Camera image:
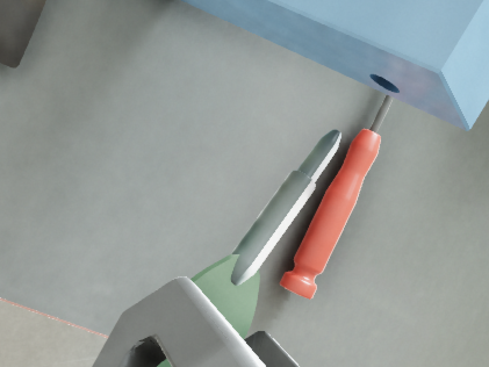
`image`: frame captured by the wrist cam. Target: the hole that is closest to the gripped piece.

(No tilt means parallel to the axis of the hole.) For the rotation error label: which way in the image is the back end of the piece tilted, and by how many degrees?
Left, 4°
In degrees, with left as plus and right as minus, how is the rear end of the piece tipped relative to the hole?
+4°
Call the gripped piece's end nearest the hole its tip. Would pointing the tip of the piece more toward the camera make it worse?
No
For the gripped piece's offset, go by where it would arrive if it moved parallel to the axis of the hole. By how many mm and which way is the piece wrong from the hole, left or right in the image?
2.9 mm left
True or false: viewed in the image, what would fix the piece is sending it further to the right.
True
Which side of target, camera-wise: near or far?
Far.
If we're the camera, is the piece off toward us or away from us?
away from us
